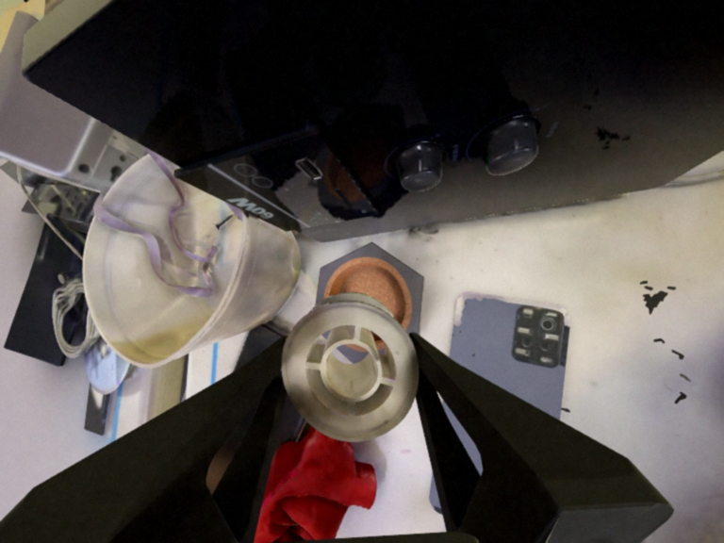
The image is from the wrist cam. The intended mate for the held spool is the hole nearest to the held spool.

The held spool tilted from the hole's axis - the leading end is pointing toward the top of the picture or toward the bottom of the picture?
up
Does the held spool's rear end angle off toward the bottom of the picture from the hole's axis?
yes
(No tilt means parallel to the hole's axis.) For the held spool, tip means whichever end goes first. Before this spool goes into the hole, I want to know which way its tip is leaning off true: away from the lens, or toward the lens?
Away from the lens
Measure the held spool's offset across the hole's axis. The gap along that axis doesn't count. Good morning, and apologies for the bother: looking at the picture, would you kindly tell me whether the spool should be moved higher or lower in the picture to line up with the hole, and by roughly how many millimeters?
Higher, by 22.5 mm
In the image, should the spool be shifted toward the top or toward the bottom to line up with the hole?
Toward the top
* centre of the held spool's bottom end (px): (350, 345)
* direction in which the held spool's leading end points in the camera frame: [-0.03, 0.01, 1.00]
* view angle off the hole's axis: 16 deg
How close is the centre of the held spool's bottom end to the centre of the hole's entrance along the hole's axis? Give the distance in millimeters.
Hard to tell from this far: roughly 24 to 42 mm. A closer look would help.
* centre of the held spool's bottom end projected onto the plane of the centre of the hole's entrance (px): (369, 335)
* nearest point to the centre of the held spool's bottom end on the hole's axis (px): (345, 303)
